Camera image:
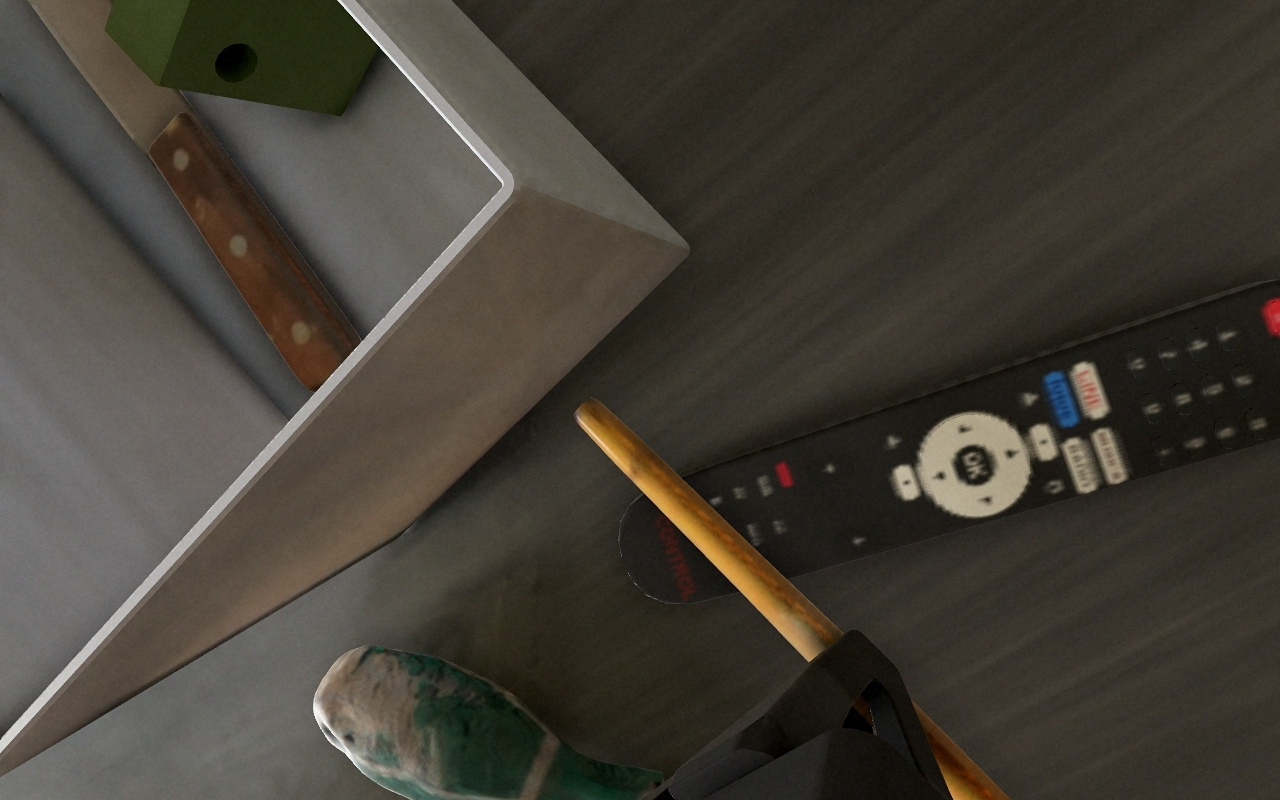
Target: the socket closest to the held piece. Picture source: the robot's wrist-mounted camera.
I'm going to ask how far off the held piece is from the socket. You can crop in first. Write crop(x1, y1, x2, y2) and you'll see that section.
crop(180, 0, 830, 650)
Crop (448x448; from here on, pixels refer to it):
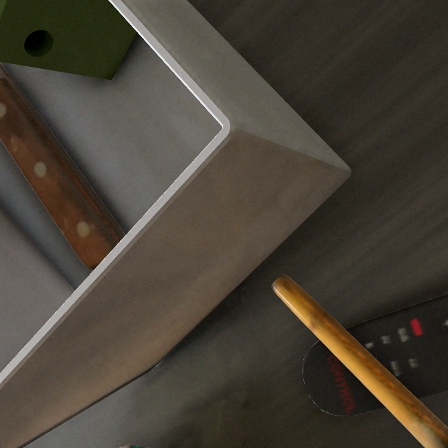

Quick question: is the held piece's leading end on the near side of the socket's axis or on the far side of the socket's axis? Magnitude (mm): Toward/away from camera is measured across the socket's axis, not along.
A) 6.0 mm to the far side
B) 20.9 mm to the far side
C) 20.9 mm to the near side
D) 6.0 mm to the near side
A

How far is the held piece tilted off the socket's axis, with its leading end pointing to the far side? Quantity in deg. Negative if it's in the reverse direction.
-1

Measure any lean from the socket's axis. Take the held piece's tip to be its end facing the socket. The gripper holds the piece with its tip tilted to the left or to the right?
The tip is tilted to the left.

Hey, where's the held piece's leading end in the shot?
(277, 279)

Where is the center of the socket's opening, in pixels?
(39, 43)

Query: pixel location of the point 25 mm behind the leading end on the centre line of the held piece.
(327, 329)

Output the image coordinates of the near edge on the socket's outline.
(29, 34)

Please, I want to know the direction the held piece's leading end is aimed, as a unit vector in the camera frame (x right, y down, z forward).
[-0.71, -0.70, 0.07]

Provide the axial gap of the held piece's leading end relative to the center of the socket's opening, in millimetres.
122.8

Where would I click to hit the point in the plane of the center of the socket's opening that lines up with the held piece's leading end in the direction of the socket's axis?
(55, 47)
